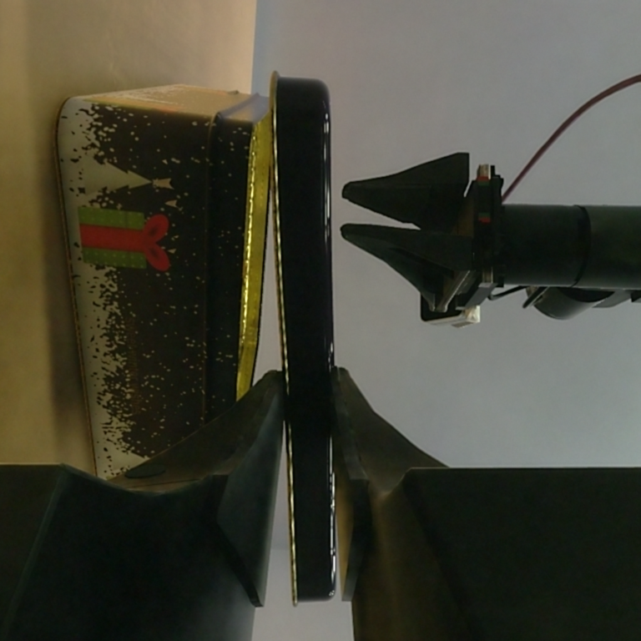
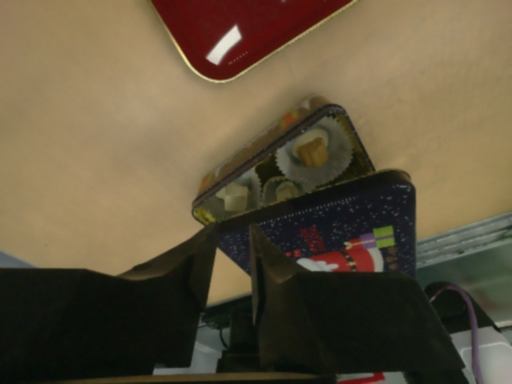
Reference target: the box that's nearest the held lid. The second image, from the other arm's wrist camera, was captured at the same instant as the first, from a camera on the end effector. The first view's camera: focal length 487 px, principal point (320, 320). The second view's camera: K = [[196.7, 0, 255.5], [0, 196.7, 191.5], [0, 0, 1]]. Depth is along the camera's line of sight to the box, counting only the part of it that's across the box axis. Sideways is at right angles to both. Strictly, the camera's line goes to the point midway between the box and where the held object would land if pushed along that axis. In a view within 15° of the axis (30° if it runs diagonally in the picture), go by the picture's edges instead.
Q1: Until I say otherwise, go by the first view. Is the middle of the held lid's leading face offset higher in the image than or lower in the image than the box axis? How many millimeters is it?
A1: lower, 12.5 mm
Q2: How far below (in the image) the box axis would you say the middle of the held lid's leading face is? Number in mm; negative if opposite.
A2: 12.5
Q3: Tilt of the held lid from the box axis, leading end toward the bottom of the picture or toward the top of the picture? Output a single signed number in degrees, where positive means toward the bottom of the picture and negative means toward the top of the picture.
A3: 6.3
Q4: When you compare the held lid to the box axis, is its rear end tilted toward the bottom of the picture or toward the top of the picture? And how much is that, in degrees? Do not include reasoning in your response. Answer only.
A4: up, 6.3 degrees
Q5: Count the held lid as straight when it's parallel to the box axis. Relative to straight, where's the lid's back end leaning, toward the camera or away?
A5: It's leaning toward the camera.
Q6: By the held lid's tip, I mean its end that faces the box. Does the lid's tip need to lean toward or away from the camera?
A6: It needs to lean toward the camera.
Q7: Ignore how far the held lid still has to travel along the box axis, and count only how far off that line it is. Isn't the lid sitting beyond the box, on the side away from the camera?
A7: No
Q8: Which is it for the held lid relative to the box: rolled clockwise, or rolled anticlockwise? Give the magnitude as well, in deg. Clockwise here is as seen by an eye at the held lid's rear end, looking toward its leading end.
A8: clockwise, 10.5 degrees
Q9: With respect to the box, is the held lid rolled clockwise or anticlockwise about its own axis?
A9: clockwise
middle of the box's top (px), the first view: (256, 284)
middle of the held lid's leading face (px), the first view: (291, 313)
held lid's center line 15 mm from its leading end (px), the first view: (324, 312)
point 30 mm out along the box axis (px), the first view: (314, 289)
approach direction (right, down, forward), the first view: [-0.99, -0.09, -0.08]
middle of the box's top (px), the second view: (300, 220)
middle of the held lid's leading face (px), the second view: (318, 251)
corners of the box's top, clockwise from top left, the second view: (184, 212), (343, 99), (403, 226), (278, 279)
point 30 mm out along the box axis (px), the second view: (306, 242)
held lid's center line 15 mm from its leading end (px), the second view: (320, 264)
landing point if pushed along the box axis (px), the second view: (313, 237)
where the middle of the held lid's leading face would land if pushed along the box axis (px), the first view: (250, 309)
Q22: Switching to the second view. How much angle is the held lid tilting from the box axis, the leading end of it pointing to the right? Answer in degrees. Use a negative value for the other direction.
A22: 6.7
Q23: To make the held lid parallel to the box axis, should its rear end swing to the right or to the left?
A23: right
